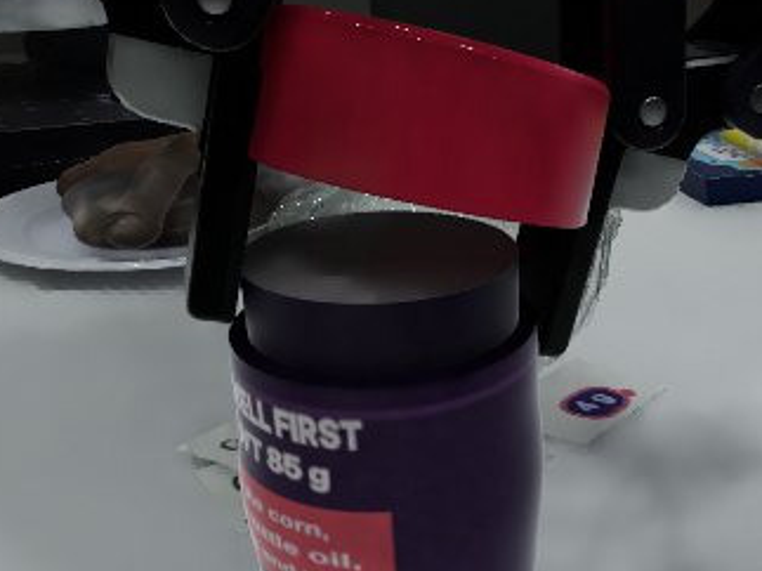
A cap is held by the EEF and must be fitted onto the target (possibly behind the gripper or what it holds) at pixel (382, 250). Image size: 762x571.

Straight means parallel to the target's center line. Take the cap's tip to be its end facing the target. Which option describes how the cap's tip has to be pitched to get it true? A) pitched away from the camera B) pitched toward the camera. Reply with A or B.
A

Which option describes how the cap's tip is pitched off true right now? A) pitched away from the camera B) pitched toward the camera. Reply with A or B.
B

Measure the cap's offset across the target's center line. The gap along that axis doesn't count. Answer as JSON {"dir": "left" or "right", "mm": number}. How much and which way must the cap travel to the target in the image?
{"dir": "left", "mm": 6.4}

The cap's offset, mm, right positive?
6.4 mm

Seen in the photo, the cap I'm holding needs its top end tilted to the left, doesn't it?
Yes
